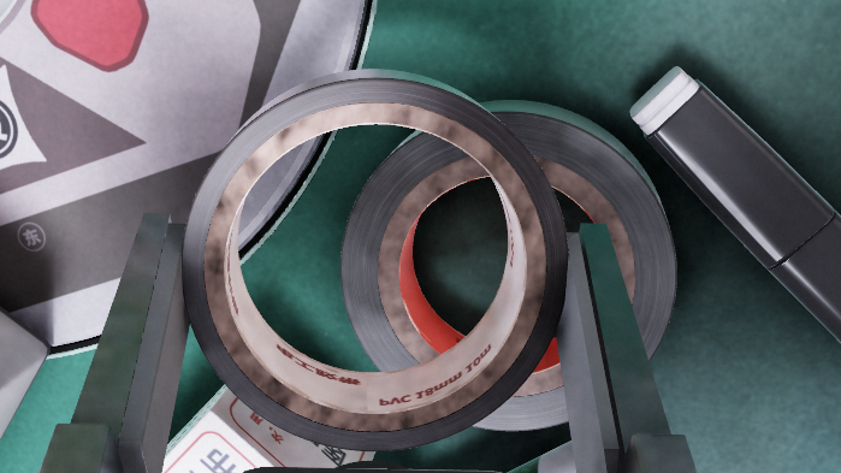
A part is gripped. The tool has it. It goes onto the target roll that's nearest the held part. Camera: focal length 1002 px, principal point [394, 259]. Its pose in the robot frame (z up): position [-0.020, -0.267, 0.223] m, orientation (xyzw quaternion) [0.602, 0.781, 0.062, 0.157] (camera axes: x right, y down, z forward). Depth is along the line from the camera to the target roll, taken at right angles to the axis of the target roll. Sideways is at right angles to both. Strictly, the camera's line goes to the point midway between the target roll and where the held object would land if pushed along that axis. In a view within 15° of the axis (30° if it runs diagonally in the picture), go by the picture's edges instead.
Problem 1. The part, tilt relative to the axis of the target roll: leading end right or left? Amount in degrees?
left, 11°
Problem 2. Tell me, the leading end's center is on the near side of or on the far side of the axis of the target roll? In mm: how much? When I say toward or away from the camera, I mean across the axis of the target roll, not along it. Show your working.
Leading end at [373, 245], target roll at [503, 279]
Gap along the axis ≈ 18.6 mm
Pushed straight on, it lands at [392, 218]
Its miss has a component of 12.1 px to the near side
Scale that way ≈ 5.08 px/mm
Offset = 12.1 / 5.08 = 2.4 mm
Answer: near side, 2.4 mm
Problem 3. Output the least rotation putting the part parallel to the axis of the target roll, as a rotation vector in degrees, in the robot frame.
[11, 5, 0]
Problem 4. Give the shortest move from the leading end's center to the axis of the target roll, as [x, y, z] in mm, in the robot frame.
[5.8, 23.1, 0.0]
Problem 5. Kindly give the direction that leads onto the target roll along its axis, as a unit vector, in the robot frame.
[0.00, 0.00, -1.00]
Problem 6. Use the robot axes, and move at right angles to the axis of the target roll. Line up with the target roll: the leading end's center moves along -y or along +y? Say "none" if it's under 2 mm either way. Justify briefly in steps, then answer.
Move right ≈ 23.7 mm, along [0.14, 0.99, 0.00]
Move to the far side ≈ 2.4 mm, along [0.99, -0.14, 0.00]
y: 23.7 × 0.99 + 2.4 × -0.14 = 23.1 mm
Answer: +y
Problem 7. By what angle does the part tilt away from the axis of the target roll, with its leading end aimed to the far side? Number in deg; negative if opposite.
+6
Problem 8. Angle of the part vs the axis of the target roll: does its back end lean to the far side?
no
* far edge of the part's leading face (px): [314, 398]
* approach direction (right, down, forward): [0.17, -0.29, 0.94]
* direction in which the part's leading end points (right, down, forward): [-0.04, -0.26, 0.97]
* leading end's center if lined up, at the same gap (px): [496, 313]
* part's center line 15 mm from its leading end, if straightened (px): [355, 271]
